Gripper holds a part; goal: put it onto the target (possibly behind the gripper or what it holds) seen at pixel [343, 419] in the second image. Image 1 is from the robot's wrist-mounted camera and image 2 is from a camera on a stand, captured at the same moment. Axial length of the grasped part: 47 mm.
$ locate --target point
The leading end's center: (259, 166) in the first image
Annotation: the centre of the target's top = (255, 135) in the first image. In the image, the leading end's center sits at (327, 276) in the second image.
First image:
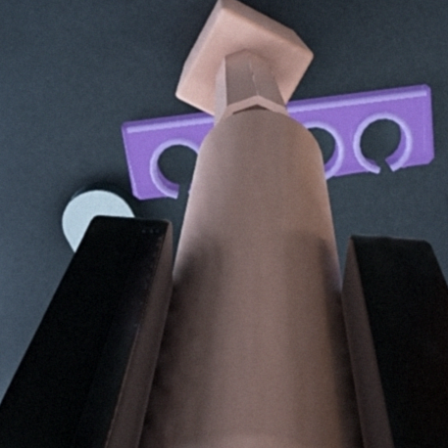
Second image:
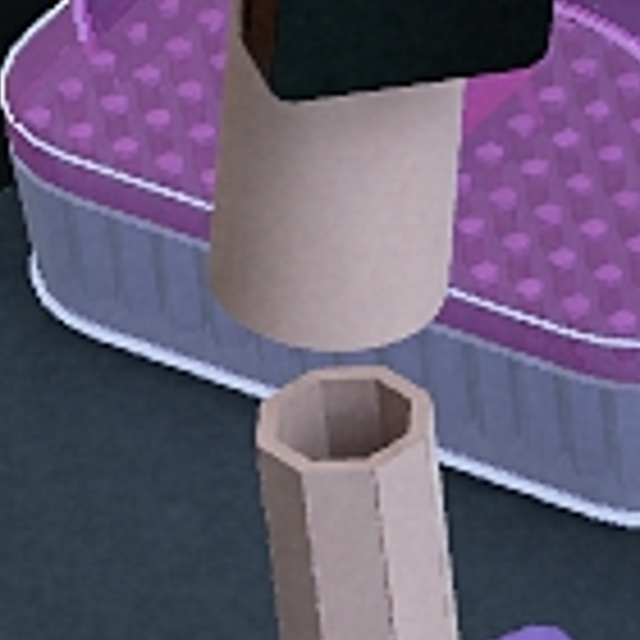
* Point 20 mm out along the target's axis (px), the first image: (264, 185)
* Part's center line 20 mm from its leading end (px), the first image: (257, 260)
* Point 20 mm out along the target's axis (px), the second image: (317, 205)
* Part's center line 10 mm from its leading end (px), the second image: (336, 169)
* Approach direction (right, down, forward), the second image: [0.11, 0.78, 0.61]
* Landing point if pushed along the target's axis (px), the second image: (345, 420)
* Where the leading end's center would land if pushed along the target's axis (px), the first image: (254, 135)
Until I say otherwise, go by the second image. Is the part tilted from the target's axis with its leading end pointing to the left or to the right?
Left
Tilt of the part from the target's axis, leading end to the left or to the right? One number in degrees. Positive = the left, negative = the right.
9
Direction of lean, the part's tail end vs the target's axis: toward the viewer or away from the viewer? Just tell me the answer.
Toward
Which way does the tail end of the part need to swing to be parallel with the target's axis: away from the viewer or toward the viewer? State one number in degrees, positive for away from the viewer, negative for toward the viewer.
2
